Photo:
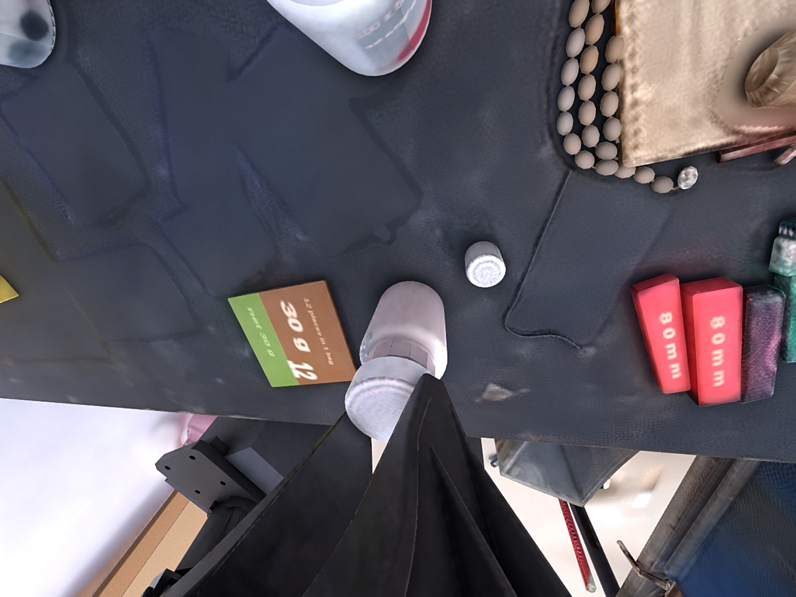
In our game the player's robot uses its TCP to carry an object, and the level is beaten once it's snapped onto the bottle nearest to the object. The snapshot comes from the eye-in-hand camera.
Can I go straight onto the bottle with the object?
No. Swing the object's tail end 2 deg right, pivoting on its leading end. Then push it straight on.
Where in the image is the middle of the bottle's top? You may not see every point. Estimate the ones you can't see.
(397, 384)
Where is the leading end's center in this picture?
(396, 389)
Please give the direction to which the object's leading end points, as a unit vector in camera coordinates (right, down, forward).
[0.18, -0.46, 0.87]
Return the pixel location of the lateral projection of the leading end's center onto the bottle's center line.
(396, 389)
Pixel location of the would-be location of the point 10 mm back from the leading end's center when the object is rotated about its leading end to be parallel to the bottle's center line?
(393, 407)
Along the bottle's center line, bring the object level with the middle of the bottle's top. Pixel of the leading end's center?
(397, 384)
